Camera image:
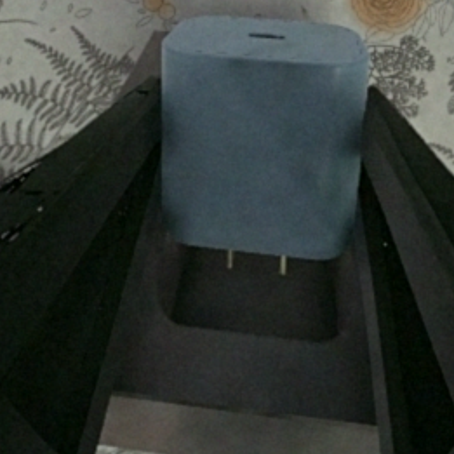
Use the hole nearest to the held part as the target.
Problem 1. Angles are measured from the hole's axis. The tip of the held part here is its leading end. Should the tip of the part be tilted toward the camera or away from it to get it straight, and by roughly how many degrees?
Away from the camera, 18°
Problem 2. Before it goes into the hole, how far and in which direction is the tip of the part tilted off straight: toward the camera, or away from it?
18° toward the camera
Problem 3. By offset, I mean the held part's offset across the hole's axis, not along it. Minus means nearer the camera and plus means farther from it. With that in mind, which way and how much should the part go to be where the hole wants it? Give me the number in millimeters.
+2.8 mm
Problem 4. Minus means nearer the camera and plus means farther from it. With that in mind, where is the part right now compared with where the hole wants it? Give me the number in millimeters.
-2.8 mm
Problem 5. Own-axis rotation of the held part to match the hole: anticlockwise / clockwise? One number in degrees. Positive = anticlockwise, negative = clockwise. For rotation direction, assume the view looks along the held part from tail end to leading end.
1
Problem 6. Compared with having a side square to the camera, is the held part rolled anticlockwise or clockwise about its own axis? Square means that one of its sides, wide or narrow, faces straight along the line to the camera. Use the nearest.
clockwise
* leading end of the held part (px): (256, 262)
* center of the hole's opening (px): (256, 252)
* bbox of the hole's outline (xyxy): [154, 186, 355, 342]
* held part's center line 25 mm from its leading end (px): (260, 169)
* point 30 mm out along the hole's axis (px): (259, 174)
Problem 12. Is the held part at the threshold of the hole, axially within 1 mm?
yes
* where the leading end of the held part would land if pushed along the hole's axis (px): (256, 264)
